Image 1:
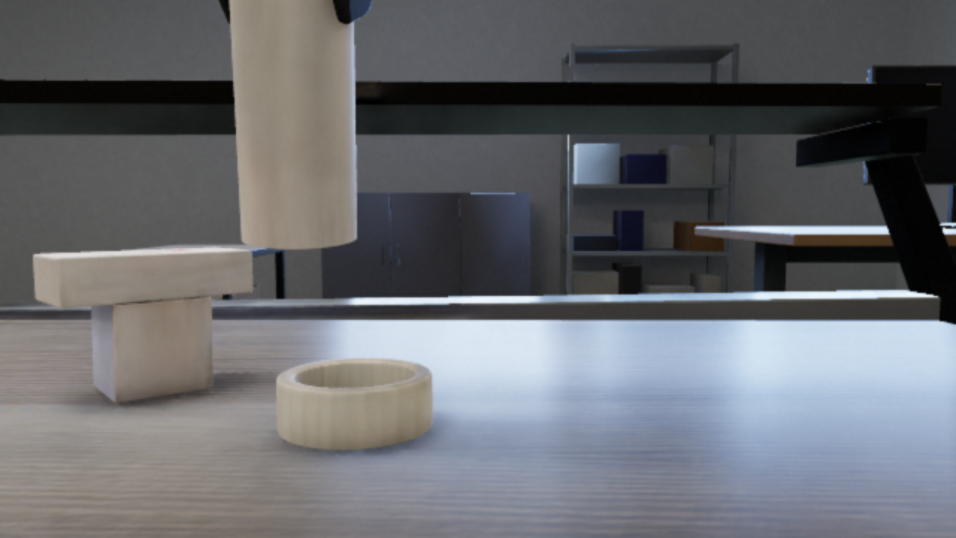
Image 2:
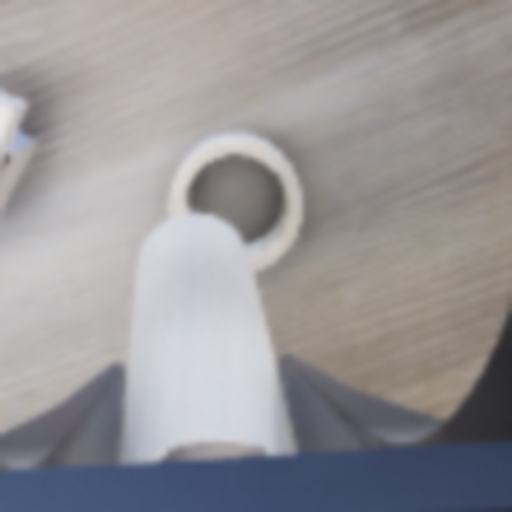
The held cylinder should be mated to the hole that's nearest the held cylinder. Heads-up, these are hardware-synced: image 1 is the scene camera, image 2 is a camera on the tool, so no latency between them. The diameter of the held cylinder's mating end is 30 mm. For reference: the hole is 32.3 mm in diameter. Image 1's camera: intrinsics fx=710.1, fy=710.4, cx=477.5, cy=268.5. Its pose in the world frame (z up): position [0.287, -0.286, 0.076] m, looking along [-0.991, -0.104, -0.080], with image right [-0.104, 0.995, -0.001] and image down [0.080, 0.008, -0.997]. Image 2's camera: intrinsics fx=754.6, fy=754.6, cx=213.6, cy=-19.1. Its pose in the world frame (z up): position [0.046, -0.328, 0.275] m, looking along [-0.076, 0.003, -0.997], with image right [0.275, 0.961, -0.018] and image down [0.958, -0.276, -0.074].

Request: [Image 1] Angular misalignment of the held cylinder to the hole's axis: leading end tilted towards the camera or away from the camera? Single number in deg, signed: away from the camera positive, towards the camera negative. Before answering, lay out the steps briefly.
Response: If it were straight, the held cylinder would be seen about 88° from end-on
It's seen about 80° from end-on
Its tail end leans 88 - 80 = 8° towards the camera, so its leading end points away from the camera
So: +8
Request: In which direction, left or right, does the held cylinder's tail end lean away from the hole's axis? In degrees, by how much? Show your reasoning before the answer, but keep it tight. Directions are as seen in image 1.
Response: Leading end at (300, 238)
50 mm back along its center line: (293, 43)
If it were straight, that would be at (296, 47)
The difference has a component of 2.1 px left
At about 4.01 px/mm, that's 2.1 / 4.01 = 0.5 mm
Its tail end leans asin(0.5 / 50) = 1° that way, so its leading end points right
So: Left, 1 degree
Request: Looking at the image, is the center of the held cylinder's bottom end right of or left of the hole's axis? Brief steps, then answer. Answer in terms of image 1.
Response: Leading end at (300, 238), hole at (355, 372)
Gap along the axis ≈ 37.2 mm
Pushed straight in, it lands at (303, 375)
Its miss has a component of 52.5 px left
Scale that way ≈ 3.72 px/mm
Offset = 52.5 / 3.72 = 14.1 mm
So: Left
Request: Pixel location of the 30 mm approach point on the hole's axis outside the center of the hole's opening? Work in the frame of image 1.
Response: (354, 264)
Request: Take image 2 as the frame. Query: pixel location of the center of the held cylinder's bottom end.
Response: (194, 268)
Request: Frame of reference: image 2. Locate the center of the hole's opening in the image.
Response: (235, 206)
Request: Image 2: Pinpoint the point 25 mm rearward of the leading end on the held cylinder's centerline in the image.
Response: (197, 314)
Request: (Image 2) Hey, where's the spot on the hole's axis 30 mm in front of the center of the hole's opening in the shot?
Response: (237, 230)
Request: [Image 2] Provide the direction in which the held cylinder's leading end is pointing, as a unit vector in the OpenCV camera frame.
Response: [-0.05, -0.05, 1.00]
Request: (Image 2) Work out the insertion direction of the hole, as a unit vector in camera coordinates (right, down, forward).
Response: [0.02, 0.07, 1.00]
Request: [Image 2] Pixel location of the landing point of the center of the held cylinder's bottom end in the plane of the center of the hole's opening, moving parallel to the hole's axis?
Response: (199, 232)
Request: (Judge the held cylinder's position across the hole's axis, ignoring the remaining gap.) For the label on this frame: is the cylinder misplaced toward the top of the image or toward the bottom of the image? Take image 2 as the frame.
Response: Bottom
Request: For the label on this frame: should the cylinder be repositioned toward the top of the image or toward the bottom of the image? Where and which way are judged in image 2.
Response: Top
